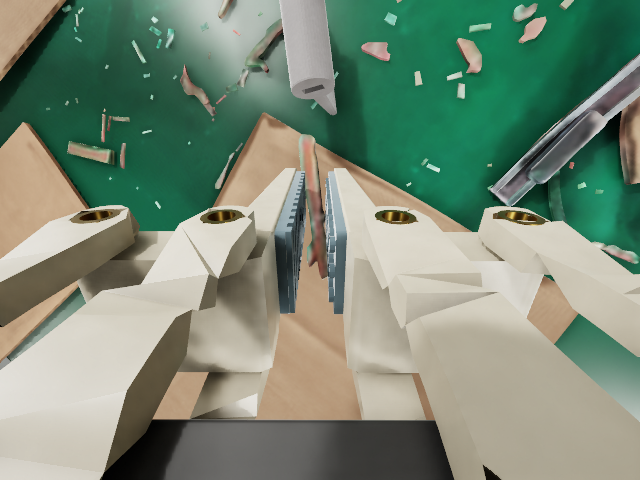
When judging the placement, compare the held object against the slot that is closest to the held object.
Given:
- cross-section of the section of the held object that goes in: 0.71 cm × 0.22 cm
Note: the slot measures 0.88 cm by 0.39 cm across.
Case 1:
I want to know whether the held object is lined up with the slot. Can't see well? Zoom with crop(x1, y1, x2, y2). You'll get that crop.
crop(220, 70, 370, 220)
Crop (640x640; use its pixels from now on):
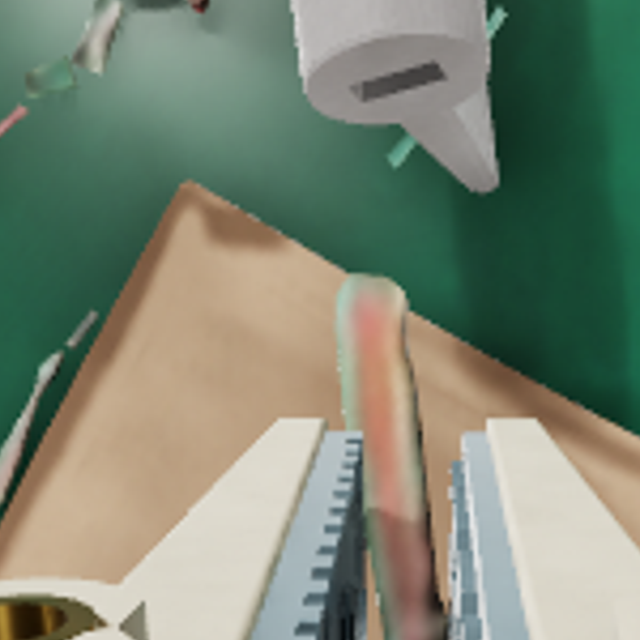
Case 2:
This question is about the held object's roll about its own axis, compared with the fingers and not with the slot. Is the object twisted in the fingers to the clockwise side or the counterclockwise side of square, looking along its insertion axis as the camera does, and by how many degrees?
the counterclockwise side, 10 degrees
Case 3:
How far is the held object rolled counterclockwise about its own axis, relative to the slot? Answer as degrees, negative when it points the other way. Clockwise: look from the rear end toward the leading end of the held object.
-9
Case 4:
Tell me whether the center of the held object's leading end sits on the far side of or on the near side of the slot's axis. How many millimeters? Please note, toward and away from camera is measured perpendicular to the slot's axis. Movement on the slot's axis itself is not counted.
1.5 mm to the near side
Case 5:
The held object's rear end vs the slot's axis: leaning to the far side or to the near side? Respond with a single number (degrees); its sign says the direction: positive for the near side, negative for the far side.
15
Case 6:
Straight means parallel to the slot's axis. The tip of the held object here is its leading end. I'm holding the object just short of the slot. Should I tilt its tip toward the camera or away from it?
Toward the camera.
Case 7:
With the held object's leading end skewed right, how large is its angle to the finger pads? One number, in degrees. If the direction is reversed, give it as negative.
-7
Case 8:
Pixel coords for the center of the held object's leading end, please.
(364, 276)
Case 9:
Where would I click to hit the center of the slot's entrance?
(397, 82)
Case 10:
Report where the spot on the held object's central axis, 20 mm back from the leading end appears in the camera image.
(389, 474)
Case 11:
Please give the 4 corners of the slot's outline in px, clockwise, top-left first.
(347, 86), (435, 60), (448, 78), (361, 103)
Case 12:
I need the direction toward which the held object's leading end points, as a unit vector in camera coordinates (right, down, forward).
[-0.12, -0.97, 0.20]
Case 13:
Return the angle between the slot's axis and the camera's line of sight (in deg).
65
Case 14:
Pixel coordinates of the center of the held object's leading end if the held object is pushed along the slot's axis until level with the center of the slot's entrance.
(339, 83)
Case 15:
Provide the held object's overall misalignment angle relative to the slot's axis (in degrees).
15
